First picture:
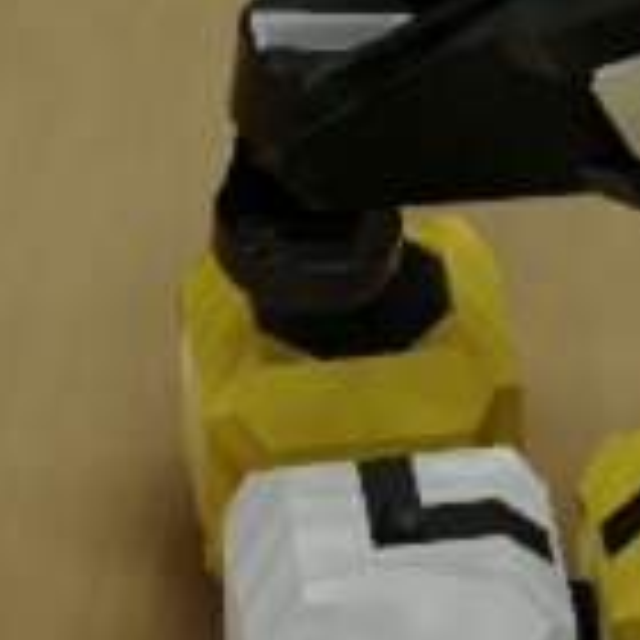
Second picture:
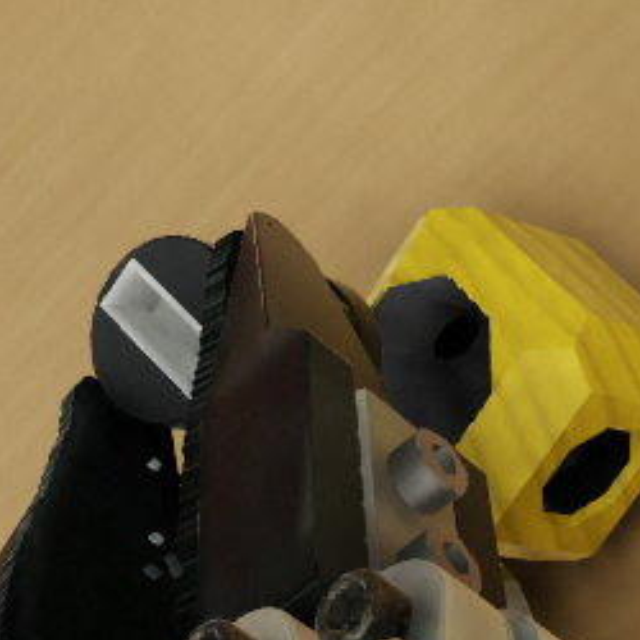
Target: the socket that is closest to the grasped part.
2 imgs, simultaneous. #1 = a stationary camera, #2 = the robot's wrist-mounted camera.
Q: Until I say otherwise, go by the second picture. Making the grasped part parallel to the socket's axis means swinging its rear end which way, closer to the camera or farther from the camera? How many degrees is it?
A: 10° farther
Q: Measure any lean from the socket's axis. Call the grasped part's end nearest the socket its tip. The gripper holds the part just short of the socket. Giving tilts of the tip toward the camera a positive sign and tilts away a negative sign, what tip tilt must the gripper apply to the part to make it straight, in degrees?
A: +10°
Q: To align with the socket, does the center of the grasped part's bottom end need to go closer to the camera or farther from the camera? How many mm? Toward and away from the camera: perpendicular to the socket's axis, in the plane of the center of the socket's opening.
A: 6.2 mm closer
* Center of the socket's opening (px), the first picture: [348, 291]
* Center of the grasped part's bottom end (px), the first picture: [301, 264]
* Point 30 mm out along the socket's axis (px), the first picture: [343, 34]
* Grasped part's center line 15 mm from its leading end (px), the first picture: [321, 127]
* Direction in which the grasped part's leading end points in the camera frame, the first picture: [-0.14, 0.81, 0.57]
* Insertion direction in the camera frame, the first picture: [-0.01, 0.76, 0.65]
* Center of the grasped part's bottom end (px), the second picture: [317, 362]
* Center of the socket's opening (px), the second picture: [416, 367]
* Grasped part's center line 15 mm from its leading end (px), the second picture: [230, 344]
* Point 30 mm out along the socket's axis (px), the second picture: [201, 319]
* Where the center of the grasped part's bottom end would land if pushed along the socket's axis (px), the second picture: [367, 373]
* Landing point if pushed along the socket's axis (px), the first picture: [302, 327]
